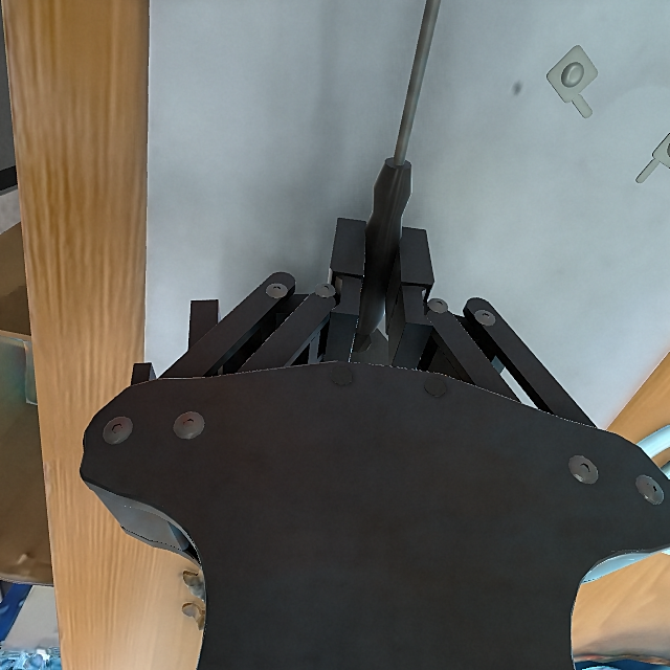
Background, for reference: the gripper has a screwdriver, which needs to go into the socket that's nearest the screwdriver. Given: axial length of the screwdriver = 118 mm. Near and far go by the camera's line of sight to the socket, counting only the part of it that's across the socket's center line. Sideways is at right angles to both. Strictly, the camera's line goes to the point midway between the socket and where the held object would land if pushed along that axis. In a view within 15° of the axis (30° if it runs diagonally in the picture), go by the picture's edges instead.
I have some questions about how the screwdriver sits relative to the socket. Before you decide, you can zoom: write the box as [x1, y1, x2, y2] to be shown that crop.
[290, 170, 480, 360]
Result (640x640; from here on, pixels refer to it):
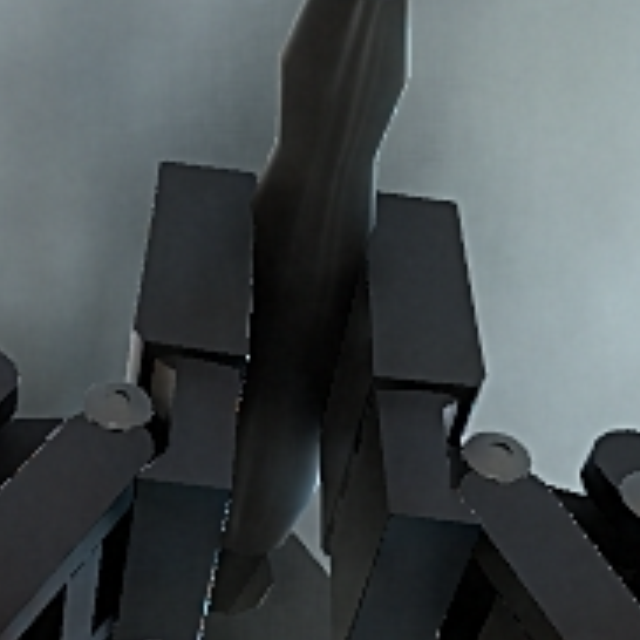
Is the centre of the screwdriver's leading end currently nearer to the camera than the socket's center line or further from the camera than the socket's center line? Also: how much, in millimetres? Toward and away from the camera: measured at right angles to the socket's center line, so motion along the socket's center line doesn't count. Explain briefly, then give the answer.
Leading end at x=243, y=530, socket at x=205, y=556
Gap along the axis ≈ 0.7 mm
Pushed straight in, it lands at x=239, y=536
Its miss has a component of 34.7 px further from the camera
Scale that way ≈ 7.54 px/mm
Offset = 34.7 / 7.54 = 4.6 mm
Final answer: 4.6 mm further
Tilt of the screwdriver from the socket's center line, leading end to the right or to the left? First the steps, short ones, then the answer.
Leading end at x=243, y=530
30 mm back along its center line: x=306, y=242
If it were straight, that would be at x=404, y=270
The difference has a component of 98.3 px to the left
At about 13.46 px/mm, that's 98.3 / 13.46 = 7.3 mm
Its tail end leans asin(7.3 / 30) = 14° that way, so its leading end points to the right
Final answer: right
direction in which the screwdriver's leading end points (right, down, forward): [-0.11, 0.70, 0.71]
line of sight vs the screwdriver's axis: 47°
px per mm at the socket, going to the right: 11.6
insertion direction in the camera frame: [-0.36, 0.64, 0.68]
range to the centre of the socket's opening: 12.7 cm
